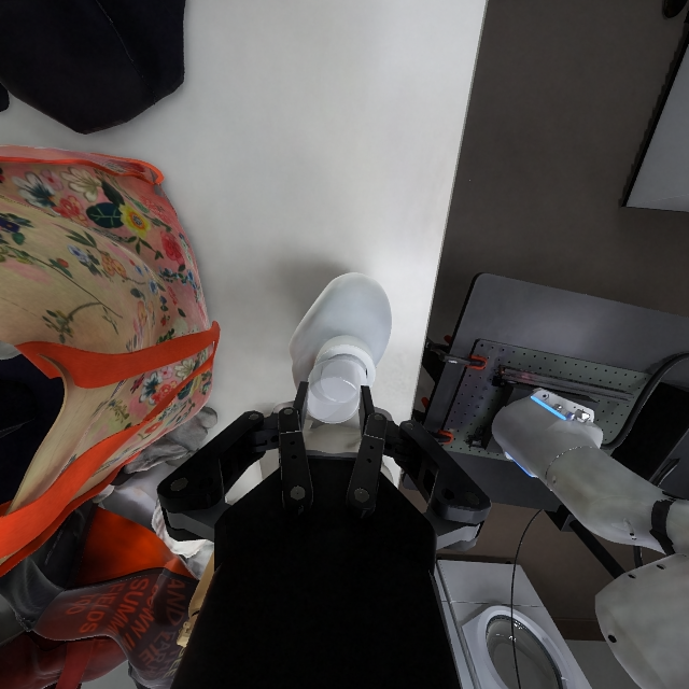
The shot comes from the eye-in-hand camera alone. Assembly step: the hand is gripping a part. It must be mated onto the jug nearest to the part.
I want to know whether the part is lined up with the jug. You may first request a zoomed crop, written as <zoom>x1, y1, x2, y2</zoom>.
<zoom>280, 320, 400, 440</zoom>
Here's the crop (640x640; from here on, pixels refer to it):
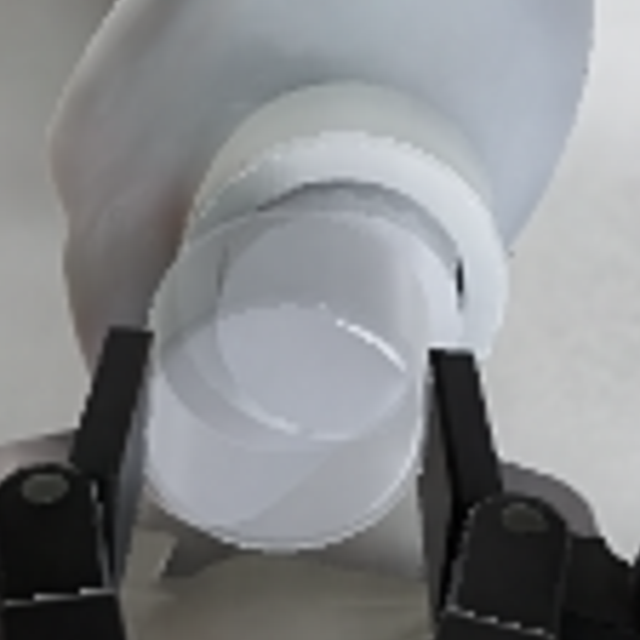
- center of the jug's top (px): (338, 326)
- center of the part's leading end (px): (289, 335)
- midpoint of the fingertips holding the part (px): (286, 391)
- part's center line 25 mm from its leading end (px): (285, 427)
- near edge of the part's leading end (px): (293, 206)
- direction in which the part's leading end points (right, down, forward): [-0.01, -0.39, 0.92]
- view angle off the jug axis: 27°
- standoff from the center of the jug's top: 3.3 mm
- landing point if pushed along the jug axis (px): (290, 326)
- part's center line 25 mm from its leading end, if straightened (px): (284, 417)
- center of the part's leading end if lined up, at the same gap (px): (338, 335)

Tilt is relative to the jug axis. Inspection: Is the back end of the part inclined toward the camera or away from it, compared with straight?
The back end is inclined 4° away from the camera.

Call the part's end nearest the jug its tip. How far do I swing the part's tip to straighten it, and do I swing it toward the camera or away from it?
4°, away from the camera

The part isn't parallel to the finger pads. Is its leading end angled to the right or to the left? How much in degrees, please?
0°
